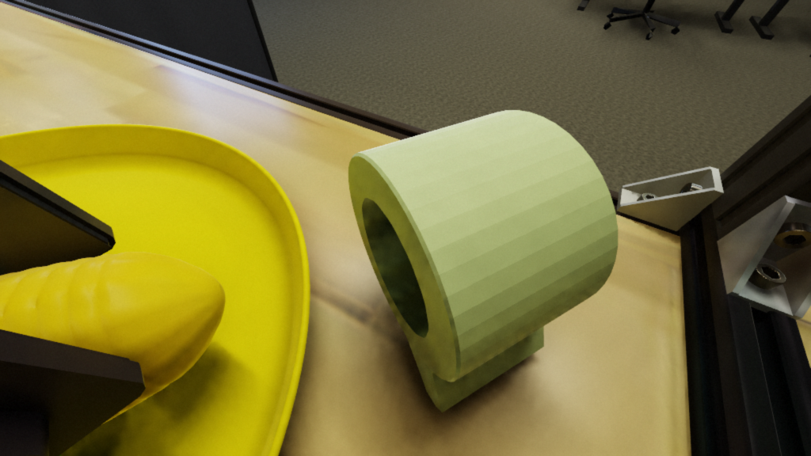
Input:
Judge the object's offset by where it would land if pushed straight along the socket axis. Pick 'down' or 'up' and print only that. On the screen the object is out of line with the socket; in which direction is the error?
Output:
up
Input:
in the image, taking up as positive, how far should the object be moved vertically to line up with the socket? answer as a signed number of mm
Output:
-11.8 mm
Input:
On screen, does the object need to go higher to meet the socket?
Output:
No
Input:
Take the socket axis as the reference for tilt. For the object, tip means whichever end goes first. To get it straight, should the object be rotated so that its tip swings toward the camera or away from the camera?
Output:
Toward the camera
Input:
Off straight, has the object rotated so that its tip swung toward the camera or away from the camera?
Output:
Away from the camera
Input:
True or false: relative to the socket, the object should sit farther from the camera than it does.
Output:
False
